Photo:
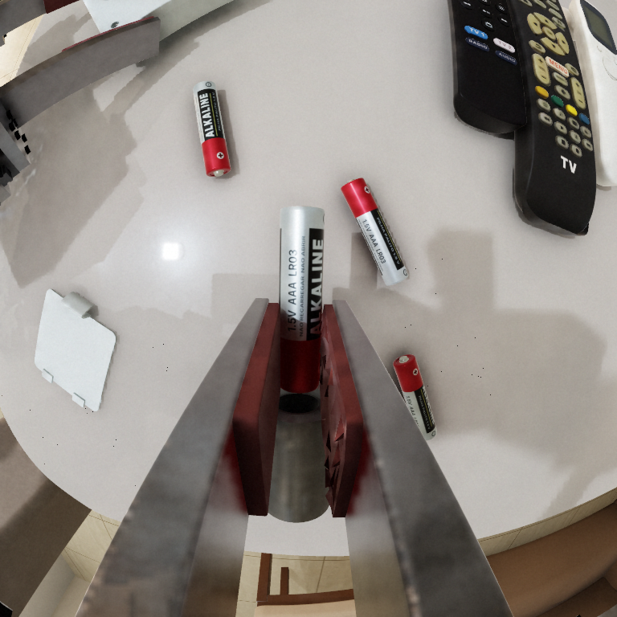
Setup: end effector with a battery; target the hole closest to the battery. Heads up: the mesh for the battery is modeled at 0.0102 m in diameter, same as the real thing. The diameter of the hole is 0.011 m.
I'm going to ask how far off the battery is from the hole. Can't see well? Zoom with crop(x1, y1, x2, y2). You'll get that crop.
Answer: crop(150, 220, 410, 480)
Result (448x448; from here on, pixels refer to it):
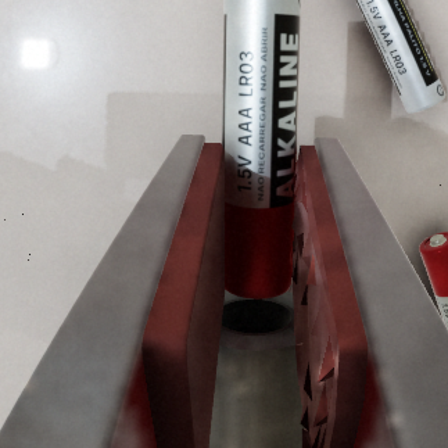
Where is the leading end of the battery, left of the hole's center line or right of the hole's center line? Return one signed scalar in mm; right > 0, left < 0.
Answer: 0
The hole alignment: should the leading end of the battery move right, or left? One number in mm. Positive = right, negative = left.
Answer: 0
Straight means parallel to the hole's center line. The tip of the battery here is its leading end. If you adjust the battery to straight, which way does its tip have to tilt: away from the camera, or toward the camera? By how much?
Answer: Toward the camera, 2 degrees
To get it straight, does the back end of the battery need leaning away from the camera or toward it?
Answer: Away from the camera
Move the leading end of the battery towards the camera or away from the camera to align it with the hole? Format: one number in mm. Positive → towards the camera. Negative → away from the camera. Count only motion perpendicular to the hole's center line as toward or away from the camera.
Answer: 2
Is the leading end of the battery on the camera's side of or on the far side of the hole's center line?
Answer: far side
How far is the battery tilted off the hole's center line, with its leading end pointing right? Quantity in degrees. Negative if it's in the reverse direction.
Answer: 0
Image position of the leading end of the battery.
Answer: (256,291)
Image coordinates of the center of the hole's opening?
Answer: (254,315)
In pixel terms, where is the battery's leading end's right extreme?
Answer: (290,291)
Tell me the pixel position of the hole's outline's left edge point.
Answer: (216,314)
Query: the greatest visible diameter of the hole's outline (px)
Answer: 75 px
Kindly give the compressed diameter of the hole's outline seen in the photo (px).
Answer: 34 px
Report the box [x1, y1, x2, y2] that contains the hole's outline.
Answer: [216, 299, 291, 333]
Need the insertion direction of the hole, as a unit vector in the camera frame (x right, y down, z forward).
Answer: [-0.03, 0.99, 0.17]
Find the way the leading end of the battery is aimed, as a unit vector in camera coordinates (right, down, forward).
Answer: [-0.02, 0.98, 0.20]
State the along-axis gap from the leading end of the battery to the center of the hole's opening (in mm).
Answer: 3 mm
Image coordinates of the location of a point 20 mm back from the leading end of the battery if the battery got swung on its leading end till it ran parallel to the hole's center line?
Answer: (259,157)
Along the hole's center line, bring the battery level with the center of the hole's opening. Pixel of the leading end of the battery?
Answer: (256,308)
